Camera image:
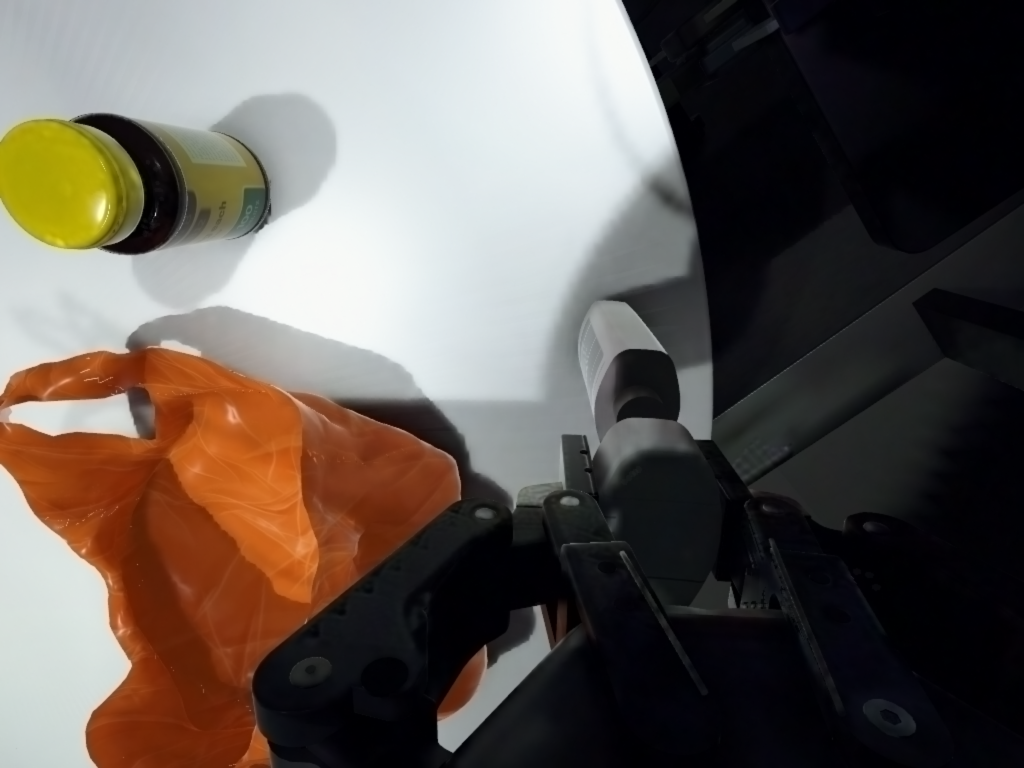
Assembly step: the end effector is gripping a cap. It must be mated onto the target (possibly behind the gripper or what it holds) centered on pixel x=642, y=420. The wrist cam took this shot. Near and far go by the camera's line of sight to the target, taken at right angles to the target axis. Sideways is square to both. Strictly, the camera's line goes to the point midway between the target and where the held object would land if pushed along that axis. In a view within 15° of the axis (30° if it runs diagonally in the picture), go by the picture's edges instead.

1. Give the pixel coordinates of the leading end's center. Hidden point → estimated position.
(641, 496)

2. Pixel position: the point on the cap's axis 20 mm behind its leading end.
(655, 538)

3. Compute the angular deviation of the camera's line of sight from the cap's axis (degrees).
31°

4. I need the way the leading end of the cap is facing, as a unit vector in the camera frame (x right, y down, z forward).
[0.04, -0.31, 0.95]

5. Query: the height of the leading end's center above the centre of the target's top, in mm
51.3 mm

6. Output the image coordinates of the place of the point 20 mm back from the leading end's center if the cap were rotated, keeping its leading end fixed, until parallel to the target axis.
(655, 539)

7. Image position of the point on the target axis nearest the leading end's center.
(675, 493)

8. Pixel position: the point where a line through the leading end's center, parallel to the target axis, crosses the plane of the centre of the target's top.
(616, 423)
